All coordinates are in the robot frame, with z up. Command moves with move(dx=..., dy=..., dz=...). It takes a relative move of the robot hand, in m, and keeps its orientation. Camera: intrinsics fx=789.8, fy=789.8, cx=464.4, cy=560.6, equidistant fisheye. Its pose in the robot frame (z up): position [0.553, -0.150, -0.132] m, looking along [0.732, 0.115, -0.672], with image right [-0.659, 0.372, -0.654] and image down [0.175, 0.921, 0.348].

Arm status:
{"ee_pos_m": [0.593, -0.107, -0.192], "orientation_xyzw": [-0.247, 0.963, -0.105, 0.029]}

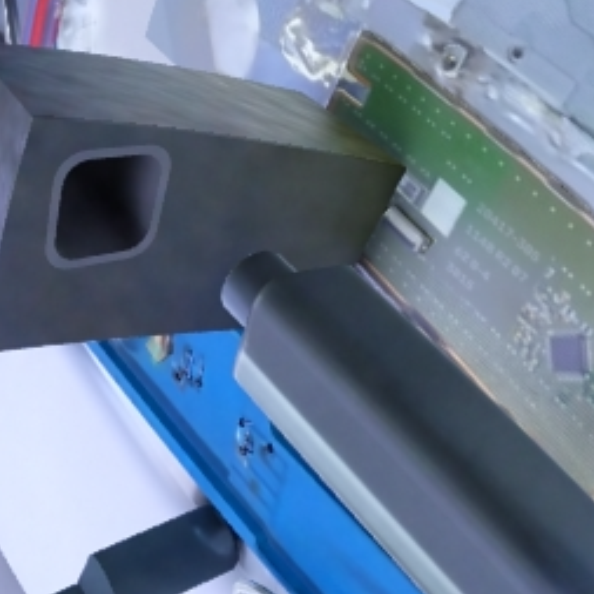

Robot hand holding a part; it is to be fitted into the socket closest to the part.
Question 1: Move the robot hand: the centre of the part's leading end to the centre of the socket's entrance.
move(dx=0.028, dy=-0.029, dz=0.002)

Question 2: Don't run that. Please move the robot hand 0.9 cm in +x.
move(dx=0.009, dy=0.000, dz=0.000)
